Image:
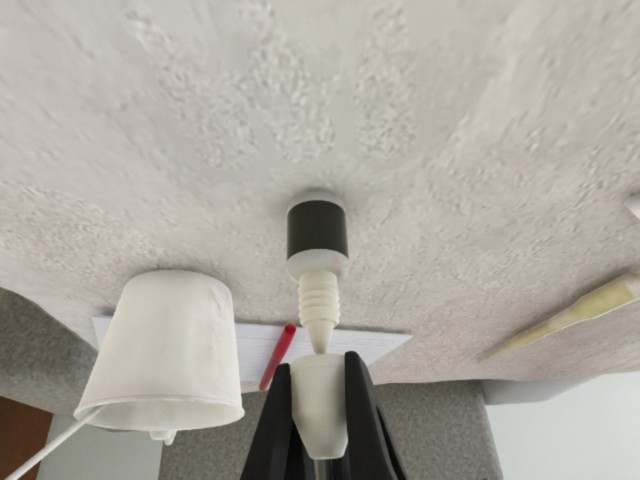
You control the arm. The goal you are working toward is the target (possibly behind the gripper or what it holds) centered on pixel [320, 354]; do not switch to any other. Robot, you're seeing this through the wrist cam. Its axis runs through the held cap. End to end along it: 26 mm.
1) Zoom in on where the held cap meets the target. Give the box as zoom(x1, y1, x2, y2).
zoom(250, 290, 410, 450)
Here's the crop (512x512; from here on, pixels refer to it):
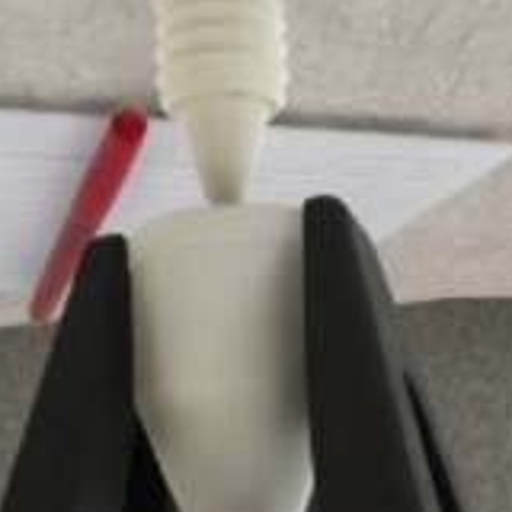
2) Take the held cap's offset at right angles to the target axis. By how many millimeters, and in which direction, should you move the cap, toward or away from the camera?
1.7 mm away from the camera
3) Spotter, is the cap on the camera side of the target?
Yes
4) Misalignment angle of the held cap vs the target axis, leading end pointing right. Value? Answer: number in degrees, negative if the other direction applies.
0.5
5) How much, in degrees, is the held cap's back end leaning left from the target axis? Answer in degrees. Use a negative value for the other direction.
0.5
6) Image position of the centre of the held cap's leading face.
[229, 233]
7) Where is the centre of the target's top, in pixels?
[226, 205]
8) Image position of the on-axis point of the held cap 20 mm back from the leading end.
[241, 464]
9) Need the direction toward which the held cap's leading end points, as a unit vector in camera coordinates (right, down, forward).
[-0.05, -0.85, 0.53]
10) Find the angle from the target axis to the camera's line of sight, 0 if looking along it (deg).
72.8°
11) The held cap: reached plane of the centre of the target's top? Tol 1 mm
no
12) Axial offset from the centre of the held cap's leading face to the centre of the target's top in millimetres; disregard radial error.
3.2 mm
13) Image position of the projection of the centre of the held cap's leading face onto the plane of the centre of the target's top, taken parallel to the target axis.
[227, 199]
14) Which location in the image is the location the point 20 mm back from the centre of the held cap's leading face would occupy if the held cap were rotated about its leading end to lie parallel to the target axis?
[243, 463]
